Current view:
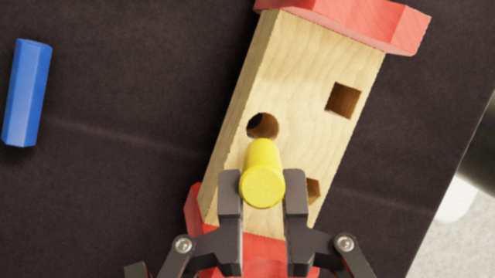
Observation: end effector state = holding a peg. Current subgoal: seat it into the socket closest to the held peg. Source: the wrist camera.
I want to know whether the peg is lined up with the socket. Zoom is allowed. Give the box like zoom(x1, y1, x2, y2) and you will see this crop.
zoom(230, 70, 370, 210)
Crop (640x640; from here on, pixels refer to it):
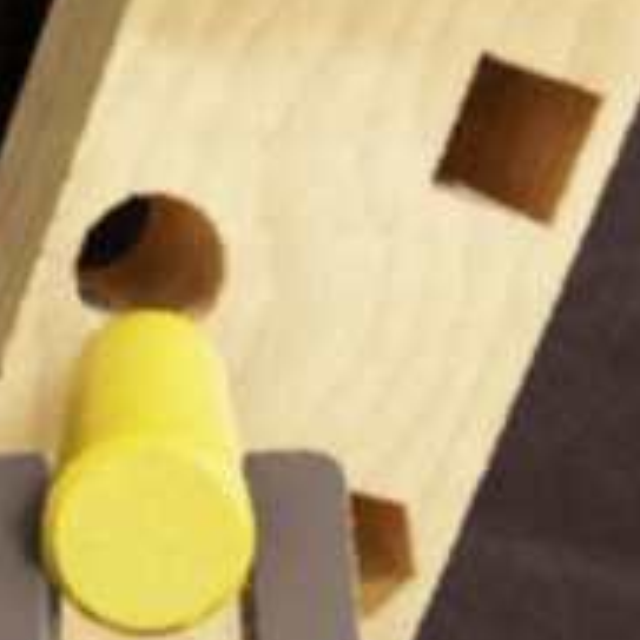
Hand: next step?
Swing the peg's tail end 15° to the right and 7° toward the bottom of the picture, pivoting on its leading end. Move the peg 2 mm to the right and 10 mm toward the top of the picture. Then push it straight in.
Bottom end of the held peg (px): (148, 383)
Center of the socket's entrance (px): (151, 270)
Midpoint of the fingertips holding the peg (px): (148, 522)
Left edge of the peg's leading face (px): (72, 385)
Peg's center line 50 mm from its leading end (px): (147, 524)
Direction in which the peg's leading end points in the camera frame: [0.04, -0.17, 0.98]
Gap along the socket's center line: 6 mm
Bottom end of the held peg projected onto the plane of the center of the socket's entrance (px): (132, 364)
